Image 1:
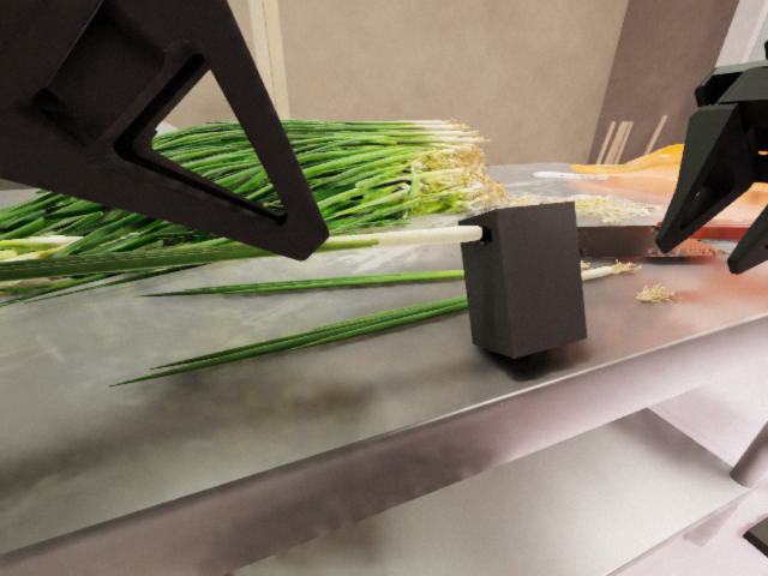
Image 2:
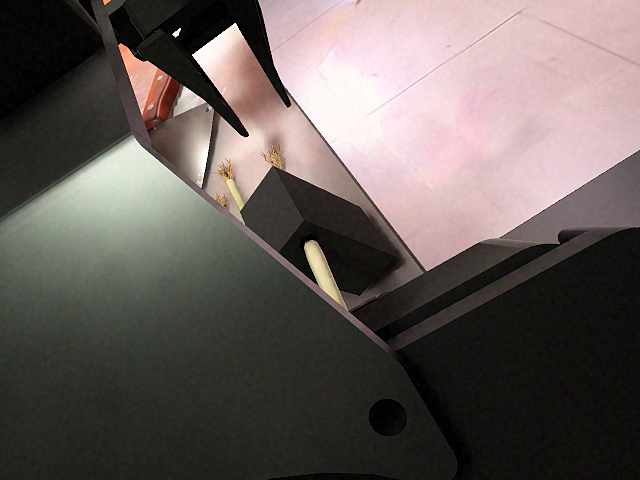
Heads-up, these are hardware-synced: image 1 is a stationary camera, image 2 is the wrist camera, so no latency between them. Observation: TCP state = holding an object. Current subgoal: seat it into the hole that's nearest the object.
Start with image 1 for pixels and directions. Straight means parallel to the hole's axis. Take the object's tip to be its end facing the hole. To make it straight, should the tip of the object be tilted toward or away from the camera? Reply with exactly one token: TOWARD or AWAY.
AWAY

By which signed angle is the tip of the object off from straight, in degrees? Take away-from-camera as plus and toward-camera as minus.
-3°

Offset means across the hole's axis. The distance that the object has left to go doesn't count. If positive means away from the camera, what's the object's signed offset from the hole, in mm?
-0.9 mm

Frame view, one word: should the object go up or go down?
down

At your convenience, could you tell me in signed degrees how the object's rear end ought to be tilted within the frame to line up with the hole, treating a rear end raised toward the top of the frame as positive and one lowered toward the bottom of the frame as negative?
-2°

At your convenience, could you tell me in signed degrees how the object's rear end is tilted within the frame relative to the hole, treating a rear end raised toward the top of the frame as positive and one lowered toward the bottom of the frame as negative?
+2°

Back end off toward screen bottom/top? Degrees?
Toward screen top, 2°
